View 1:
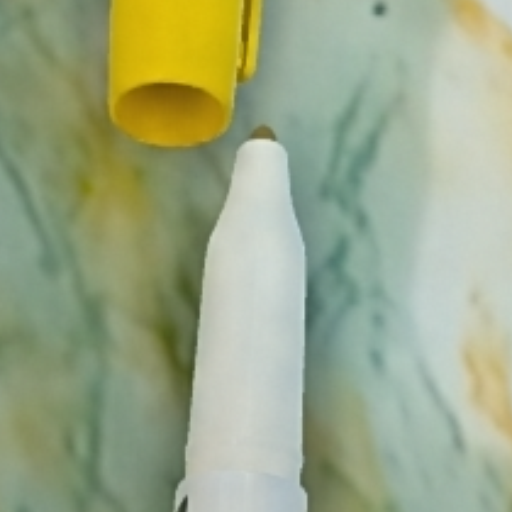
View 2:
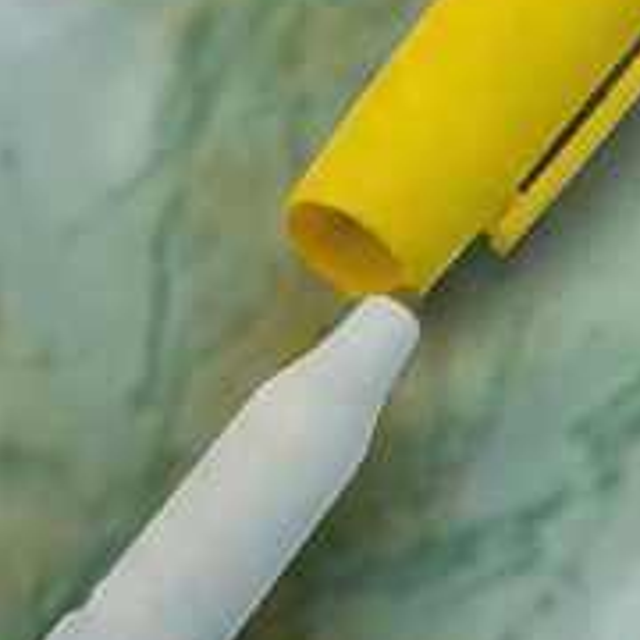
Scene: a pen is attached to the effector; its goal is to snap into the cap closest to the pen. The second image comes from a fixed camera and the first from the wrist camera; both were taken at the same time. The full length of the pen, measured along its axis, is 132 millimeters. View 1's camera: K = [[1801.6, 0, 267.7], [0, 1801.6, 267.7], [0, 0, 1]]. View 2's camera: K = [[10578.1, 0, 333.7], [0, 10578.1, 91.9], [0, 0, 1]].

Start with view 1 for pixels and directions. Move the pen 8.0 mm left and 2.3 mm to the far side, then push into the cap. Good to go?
Not yet. Swing the pen's rear end 2.6° to the near side, pivoting on its leading end. Then make that move, and push it straight in.
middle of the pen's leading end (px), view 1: (263, 126)
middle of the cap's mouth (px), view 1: (170, 114)
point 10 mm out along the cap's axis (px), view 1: (163, 214)
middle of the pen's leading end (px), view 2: (415, 288)
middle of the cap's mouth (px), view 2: (348, 255)
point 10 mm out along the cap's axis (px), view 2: (262, 363)
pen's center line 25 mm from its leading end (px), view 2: (196, 573)
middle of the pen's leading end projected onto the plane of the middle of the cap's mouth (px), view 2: (435, 263)
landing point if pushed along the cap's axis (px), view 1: (264, 104)
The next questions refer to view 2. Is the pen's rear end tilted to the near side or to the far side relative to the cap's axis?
far side
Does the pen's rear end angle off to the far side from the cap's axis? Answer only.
yes
